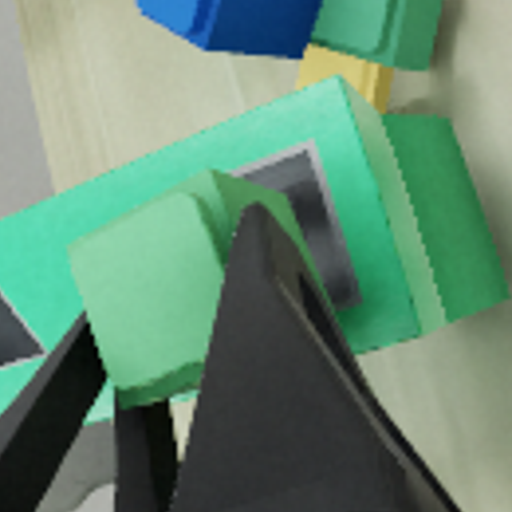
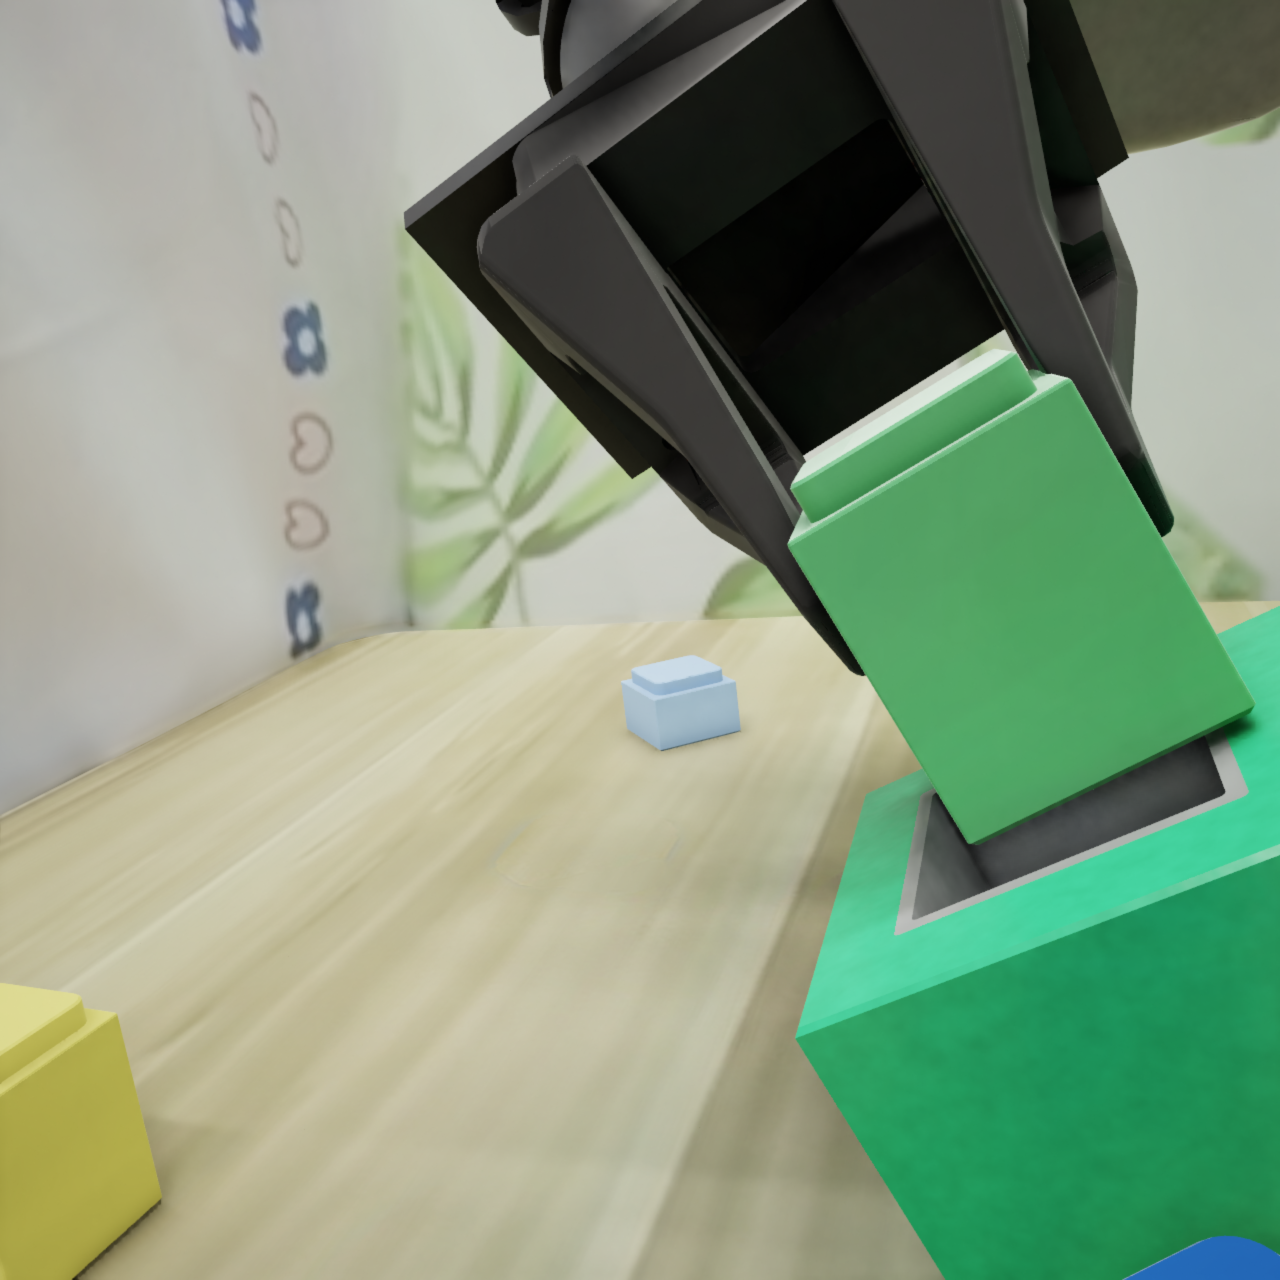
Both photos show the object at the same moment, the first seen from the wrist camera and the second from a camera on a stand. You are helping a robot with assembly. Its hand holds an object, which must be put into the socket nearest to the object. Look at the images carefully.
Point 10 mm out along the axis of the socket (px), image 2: (1012, 717)
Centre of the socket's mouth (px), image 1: (260, 246)
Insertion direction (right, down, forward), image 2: [0.52, 0.85, 0.10]

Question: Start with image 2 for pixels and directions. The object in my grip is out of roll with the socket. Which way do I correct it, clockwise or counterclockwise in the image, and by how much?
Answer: Clockwise, by 6.5°.

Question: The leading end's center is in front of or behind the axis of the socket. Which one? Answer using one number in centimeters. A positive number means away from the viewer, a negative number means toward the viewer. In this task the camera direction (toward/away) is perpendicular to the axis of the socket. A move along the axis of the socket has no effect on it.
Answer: +0.80

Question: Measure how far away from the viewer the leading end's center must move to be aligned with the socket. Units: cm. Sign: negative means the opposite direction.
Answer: -0.80

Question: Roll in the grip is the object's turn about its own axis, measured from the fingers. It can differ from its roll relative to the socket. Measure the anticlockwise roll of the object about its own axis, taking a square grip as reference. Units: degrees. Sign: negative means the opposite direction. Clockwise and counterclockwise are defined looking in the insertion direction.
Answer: +0.5
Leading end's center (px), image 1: (249, 291)

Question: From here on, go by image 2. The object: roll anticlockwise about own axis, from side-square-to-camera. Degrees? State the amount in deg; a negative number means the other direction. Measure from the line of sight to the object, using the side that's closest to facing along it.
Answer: -1.3
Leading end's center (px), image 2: (1087, 736)
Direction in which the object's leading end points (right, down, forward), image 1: [0.46, 0.08, 0.88]
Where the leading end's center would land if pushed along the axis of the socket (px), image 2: (1093, 747)
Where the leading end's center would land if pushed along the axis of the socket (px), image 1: (252, 291)

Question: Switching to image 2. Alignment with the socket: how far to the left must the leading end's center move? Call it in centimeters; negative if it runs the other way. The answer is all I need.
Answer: +0.61
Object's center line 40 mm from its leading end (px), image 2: (911, 436)
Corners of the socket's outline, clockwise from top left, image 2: (932, 794), (1184, 682), (1226, 794), (911, 921)
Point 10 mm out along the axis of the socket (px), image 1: (242, 244)
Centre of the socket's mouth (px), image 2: (1056, 794)

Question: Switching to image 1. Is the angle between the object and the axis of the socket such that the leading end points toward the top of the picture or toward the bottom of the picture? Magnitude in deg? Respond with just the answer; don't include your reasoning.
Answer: Down, 0.4°
